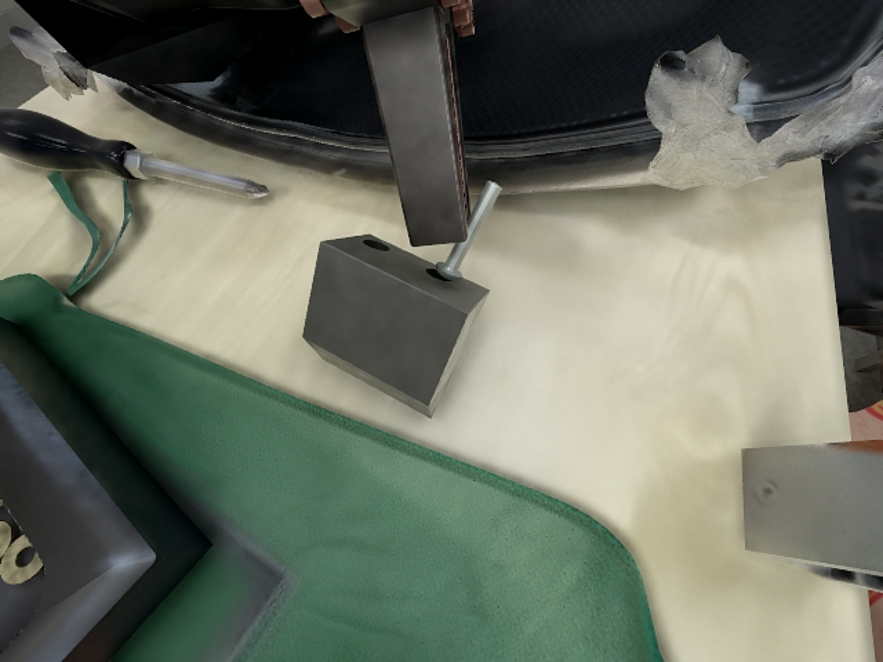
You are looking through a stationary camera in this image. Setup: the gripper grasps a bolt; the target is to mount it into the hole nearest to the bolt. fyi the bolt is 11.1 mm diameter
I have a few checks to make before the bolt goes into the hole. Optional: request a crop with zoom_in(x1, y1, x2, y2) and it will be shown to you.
zoom_in(380, 190, 540, 350)
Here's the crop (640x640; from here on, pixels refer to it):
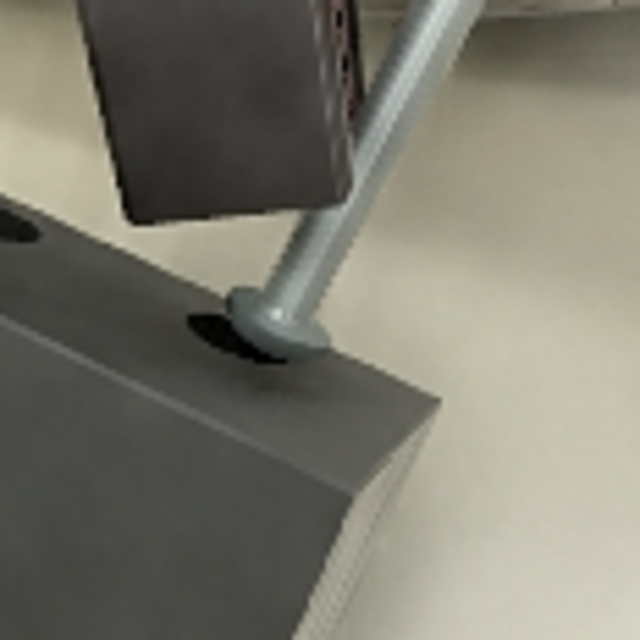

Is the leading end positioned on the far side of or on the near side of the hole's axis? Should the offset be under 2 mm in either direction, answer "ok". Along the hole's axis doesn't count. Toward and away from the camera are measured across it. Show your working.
Leading end at x=266, y=345, hole at x=239, y=338
Gap along the axis ≈ 3.0 mm
Pushed straight in, it lands at x=255, y=373
Its miss has a component of 27.2 px to the near side
Scale that way ≈ 3.05 px/mm
Offset = 27.2 / 3.05 = 8.9 mm
=> Near side
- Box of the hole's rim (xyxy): [185, 312, 292, 364]
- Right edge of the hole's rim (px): x=293, y=358
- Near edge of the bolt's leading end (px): x=261, y=361
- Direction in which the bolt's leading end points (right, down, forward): [-0.45, 0.78, 0.43]
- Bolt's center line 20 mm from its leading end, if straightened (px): x=340, y=149
